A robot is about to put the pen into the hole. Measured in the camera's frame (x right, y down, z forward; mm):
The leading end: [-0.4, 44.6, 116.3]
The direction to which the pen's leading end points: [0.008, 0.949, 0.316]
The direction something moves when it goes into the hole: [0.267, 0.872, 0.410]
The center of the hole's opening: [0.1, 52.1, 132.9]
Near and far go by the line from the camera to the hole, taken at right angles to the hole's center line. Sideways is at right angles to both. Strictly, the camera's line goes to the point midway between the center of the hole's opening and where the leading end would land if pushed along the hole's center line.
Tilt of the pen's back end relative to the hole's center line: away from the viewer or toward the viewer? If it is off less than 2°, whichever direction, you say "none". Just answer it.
Away
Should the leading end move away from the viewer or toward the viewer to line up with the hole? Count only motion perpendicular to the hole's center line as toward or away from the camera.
Away
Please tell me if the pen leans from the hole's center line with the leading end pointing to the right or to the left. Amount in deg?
16° left
